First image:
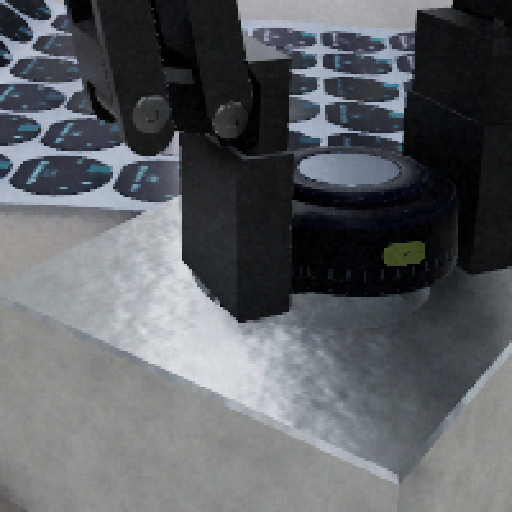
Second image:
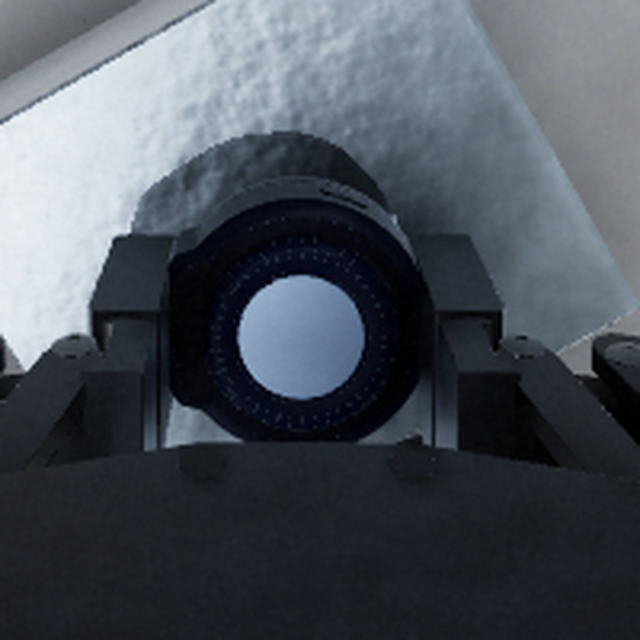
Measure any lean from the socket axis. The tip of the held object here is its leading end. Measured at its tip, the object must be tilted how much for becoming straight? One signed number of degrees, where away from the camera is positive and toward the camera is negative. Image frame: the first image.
+2.2°

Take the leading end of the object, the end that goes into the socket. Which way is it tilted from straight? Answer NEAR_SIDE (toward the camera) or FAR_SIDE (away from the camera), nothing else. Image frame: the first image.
NEAR_SIDE

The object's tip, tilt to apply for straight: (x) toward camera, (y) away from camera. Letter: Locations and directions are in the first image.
y

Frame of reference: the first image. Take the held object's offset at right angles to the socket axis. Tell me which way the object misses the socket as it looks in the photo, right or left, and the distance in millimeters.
Right, 4 millimeters

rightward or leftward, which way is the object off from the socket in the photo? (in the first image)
rightward

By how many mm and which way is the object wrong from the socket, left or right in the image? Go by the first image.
4 mm right

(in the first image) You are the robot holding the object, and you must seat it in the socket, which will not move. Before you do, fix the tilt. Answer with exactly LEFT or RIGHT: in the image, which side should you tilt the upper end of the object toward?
RIGHT

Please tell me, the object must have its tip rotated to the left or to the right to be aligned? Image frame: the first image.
To the left.

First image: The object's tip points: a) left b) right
b

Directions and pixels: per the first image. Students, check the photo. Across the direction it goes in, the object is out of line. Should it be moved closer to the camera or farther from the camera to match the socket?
Farther
